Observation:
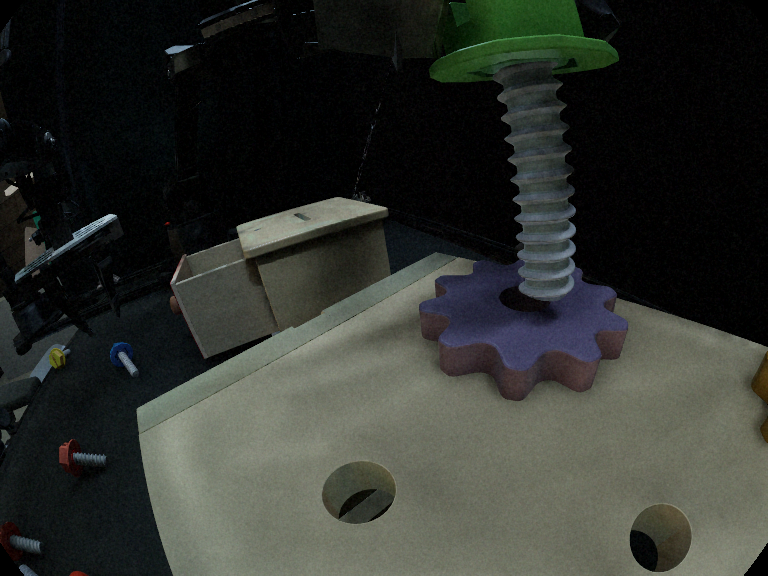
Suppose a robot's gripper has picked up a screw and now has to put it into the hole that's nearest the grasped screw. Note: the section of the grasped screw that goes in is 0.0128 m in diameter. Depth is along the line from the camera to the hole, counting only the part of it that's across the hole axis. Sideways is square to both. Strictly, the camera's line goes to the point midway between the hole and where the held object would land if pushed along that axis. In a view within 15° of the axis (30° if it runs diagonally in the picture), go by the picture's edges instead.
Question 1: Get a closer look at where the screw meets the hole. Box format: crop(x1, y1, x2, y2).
crop(320, 40, 700, 420)
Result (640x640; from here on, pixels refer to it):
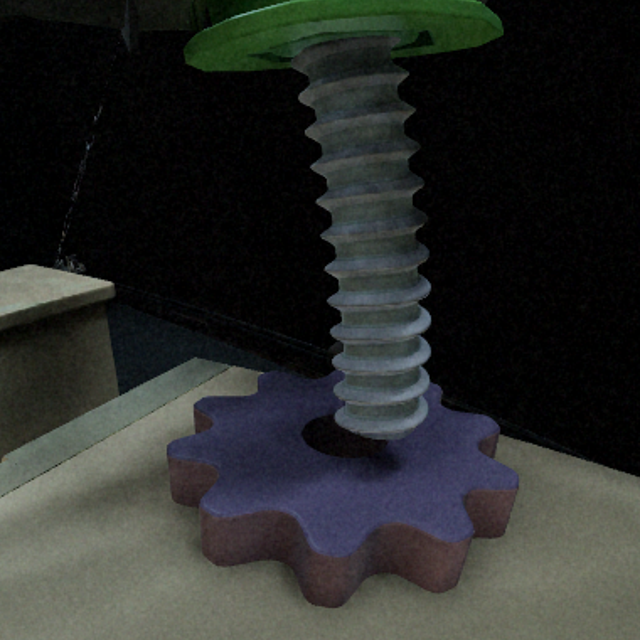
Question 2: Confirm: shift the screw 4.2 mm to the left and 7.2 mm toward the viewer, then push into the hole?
No. That move goes the wrong way. Swing the screw's rear end 4° to the right and 3° away from the viewer, pivoting on its bottom. Shift the screw 4.2 mm to the left and 7.2 mm away from the viewer. Then guide it straight in.
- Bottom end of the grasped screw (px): (375, 424)
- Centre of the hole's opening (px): (345, 433)
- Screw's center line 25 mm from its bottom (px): (368, 234)
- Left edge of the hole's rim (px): (302, 429)
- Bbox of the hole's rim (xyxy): [302, 413, 388, 457]
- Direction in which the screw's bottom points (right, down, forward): [0.23, 0.86, 0.45]
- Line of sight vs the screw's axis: 59°
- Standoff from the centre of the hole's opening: 5.7 mm
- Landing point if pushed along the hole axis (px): (371, 461)
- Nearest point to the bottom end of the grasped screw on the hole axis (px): (348, 398)
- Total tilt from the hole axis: 5°
